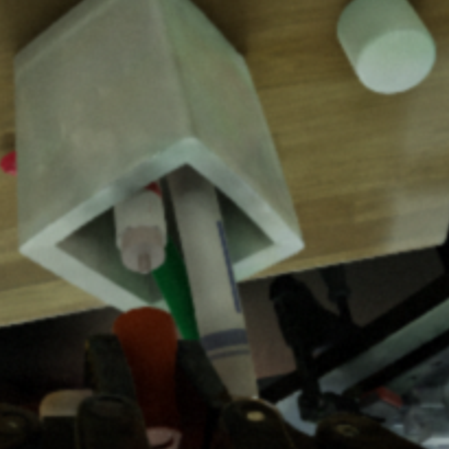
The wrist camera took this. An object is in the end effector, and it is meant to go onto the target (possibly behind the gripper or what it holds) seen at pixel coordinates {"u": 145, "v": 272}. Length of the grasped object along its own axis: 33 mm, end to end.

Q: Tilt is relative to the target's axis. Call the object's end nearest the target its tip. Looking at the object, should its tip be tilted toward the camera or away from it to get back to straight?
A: toward
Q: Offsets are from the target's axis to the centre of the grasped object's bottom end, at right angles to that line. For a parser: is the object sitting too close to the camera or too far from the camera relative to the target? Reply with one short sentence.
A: It is too close to the camera.
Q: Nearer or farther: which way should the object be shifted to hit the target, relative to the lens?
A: Farther
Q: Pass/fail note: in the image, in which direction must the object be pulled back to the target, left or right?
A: Right
